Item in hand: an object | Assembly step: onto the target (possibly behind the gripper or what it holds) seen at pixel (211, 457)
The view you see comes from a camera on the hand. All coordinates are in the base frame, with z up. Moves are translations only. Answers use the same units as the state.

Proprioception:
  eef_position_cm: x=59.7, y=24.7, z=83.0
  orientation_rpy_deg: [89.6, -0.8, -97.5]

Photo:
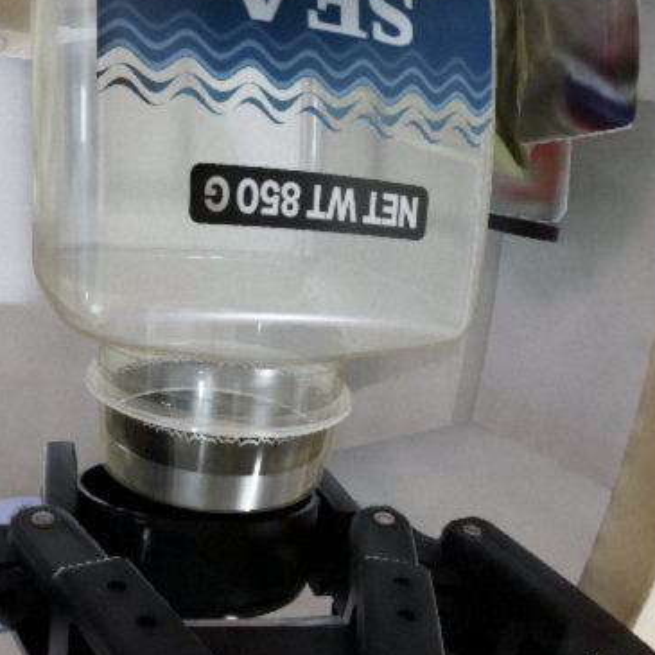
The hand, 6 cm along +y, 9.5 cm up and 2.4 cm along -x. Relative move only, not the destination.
x=-2.4, y=6.0, z=9.5
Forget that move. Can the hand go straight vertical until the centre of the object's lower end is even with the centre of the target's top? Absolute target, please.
x=59.7, y=24.7, z=82.3
